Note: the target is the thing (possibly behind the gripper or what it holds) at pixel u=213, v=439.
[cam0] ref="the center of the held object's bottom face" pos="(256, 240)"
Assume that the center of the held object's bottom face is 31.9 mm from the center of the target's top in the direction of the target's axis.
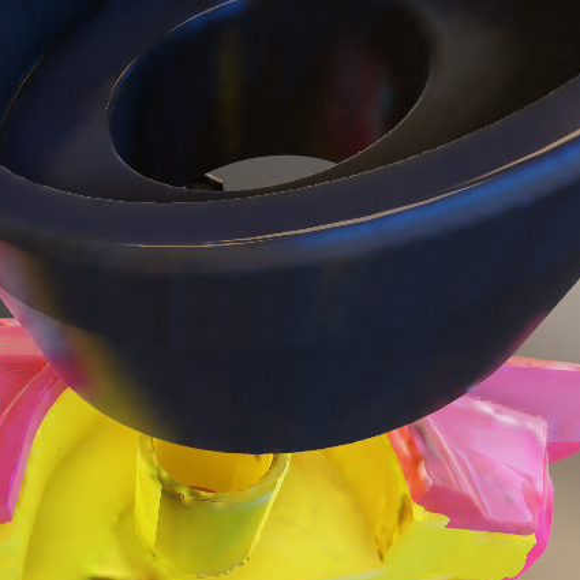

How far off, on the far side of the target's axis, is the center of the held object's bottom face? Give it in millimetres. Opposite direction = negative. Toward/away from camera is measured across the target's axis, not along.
0
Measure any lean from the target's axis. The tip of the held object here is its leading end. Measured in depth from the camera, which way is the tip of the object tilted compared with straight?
Away from the camera
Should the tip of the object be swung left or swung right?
It should be swung left.
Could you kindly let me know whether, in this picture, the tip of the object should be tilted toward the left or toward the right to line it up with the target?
The tip should be tilted toward the left.
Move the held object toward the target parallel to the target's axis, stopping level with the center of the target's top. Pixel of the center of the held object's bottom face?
(213, 438)
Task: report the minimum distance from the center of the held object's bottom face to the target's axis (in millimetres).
0 mm
